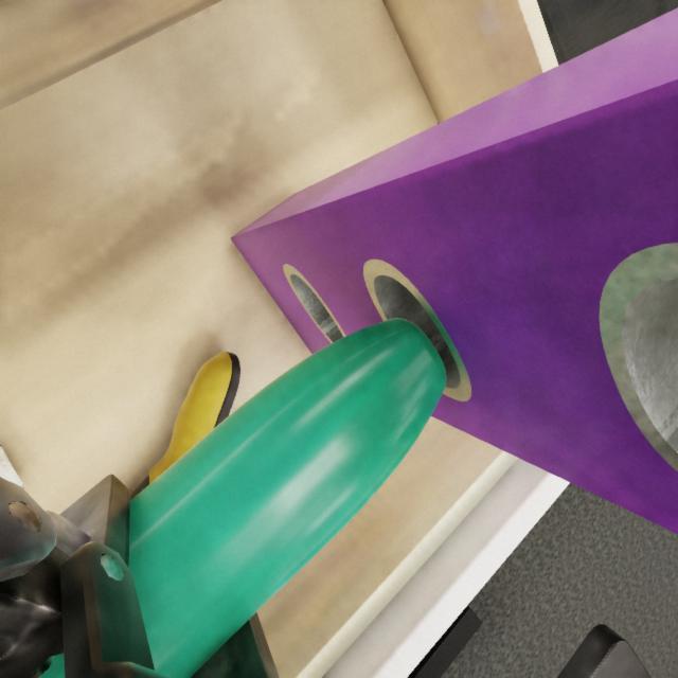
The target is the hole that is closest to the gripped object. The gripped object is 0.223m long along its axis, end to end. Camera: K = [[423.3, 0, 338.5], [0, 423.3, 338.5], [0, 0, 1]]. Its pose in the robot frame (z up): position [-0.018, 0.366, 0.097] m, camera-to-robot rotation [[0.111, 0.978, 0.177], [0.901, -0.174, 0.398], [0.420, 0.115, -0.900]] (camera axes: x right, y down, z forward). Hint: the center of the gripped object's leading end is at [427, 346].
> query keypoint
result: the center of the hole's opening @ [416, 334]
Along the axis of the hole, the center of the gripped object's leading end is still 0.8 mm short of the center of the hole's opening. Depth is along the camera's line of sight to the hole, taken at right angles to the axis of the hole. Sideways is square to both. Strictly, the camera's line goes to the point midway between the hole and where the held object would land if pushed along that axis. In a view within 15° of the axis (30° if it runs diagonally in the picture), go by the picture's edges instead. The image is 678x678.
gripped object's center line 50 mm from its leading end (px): [299, 461]
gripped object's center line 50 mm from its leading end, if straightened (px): [300, 462]
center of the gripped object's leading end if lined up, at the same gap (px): [414, 336]
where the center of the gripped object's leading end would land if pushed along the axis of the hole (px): [429, 344]
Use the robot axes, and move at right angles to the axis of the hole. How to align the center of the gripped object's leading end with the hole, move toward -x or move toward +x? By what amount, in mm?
-x, 3.1 mm
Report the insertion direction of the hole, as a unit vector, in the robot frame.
[-0.48, 0.88, 0.00]
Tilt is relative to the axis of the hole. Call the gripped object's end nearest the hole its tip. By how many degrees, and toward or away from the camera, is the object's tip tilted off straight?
3 degrees, toward the camera.
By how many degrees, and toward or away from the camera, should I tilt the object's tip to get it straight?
3 degrees, away from the camera.
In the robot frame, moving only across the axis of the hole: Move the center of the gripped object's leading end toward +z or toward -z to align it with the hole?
-z
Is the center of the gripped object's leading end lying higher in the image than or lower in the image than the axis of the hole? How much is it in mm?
lower, 4.8 mm
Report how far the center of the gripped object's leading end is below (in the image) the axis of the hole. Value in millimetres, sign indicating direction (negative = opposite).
4.8
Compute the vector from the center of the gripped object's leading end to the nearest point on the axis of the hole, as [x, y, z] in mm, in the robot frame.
[-3.1, -1.7, -3.7]
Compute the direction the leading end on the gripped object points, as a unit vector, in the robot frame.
[-0.49, 0.87, 0.06]
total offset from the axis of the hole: 5.0 mm
